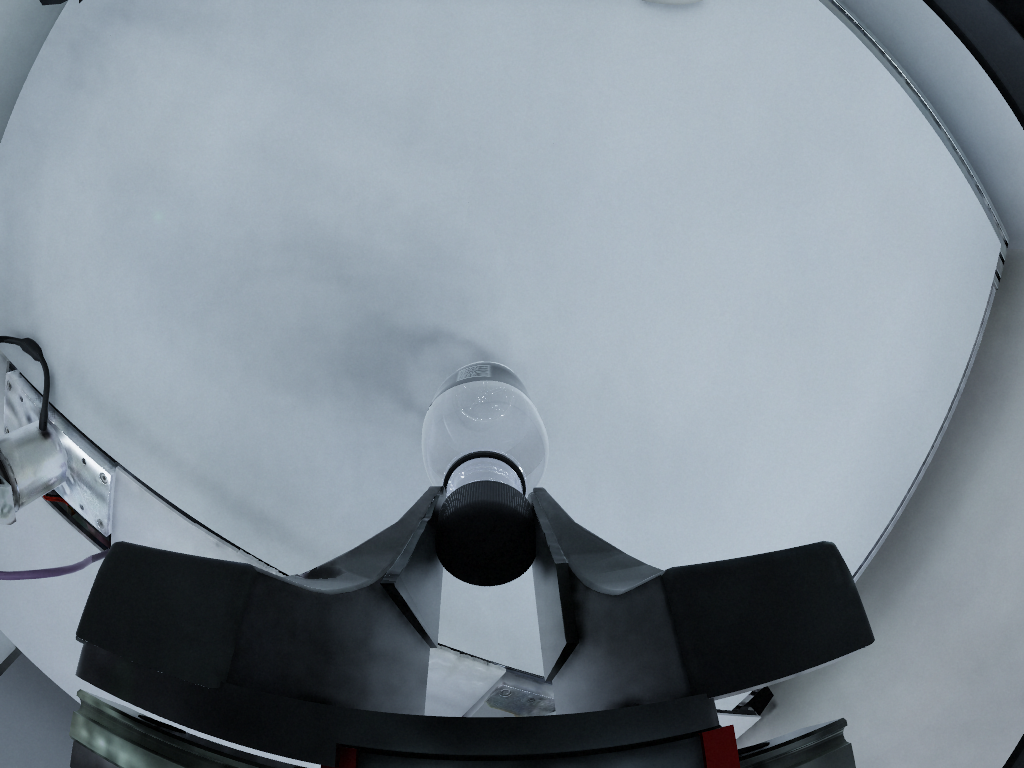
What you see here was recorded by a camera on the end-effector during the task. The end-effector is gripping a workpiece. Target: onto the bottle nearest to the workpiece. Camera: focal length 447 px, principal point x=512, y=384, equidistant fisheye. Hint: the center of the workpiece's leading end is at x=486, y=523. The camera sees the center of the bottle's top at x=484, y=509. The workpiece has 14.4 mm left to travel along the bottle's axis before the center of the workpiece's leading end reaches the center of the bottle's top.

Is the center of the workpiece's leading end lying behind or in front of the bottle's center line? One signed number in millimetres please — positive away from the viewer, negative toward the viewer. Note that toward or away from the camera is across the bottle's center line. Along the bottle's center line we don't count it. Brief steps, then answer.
Leading end at x=486, y=523, bottle at x=484, y=509
Gap along the axis ≈ 14.4 mm
Pushed straight on, it lands at x=486, y=501
Its miss has a component of 8.2 px toward the viewer
Scale that way ≈ 2.56 px/mm
Offset = 8.2 / 2.56 = 3.2 mm
Final answer: -3.2
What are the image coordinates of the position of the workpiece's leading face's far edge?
x=487, y=562
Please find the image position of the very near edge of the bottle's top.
x=484, y=476
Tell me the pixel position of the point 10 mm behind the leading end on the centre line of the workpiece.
x=486, y=540
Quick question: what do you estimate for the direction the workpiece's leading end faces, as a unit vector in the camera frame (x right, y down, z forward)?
[-0.04, -0.23, 0.97]
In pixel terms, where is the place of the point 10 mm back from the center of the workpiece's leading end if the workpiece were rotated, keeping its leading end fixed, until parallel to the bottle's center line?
x=487, y=540
